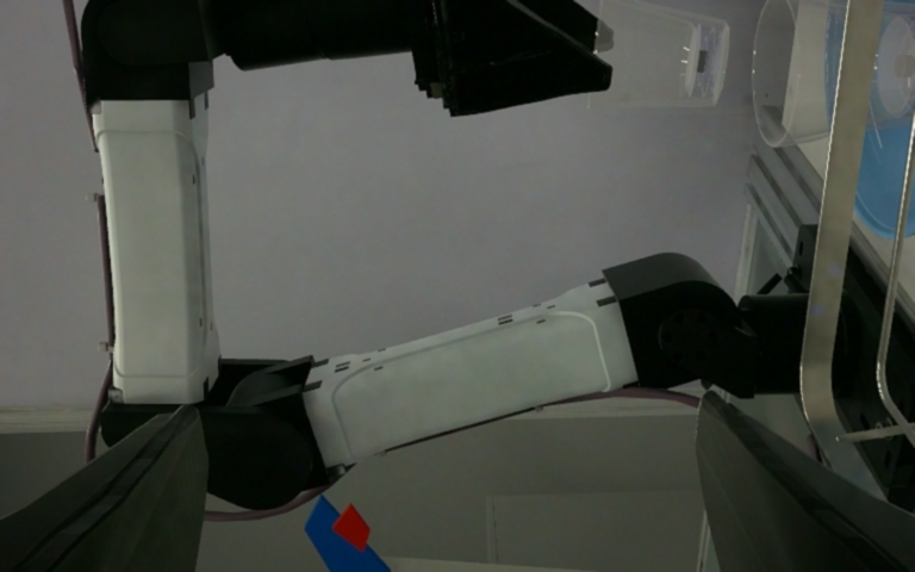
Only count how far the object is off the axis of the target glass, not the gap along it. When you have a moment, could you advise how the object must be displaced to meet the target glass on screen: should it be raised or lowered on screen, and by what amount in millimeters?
Lowered, 4.6 mm
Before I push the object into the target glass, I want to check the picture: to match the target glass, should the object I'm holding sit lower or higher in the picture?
lower
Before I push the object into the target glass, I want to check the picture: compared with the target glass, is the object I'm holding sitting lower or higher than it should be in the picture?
higher
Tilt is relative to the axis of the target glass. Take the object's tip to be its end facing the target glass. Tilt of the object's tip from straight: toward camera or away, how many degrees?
Toward, 7°
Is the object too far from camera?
Yes
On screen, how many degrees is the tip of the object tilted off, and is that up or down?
7°, down
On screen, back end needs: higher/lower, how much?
Lower, 7°
